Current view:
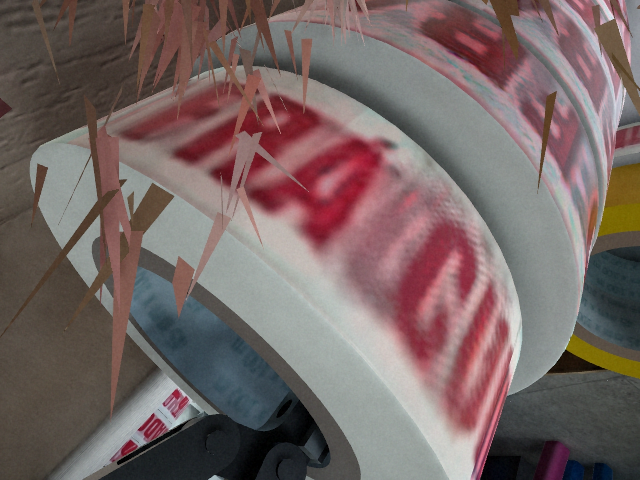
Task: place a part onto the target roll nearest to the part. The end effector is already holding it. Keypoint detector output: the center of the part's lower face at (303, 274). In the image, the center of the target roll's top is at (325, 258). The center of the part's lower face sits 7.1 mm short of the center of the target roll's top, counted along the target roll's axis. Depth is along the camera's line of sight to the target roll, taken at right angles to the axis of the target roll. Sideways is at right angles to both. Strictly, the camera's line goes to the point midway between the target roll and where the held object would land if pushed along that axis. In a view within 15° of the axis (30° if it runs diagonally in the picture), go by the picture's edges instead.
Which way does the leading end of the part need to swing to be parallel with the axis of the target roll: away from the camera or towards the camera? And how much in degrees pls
1.0 degrees away
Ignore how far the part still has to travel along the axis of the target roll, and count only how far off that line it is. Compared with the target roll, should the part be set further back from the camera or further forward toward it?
Further forward
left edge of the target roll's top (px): (170, 119)
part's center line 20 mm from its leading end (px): (266, 315)
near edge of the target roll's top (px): (474, 95)
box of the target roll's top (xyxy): [170, 21, 578, 404]
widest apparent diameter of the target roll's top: 472 px
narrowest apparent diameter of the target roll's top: 301 px
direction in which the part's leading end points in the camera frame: [0.56, -0.59, 0.58]
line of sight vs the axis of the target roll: 54.8 degrees
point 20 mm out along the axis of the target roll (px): (290, 297)
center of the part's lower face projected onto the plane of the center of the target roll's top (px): (314, 262)
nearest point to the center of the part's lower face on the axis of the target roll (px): (313, 271)
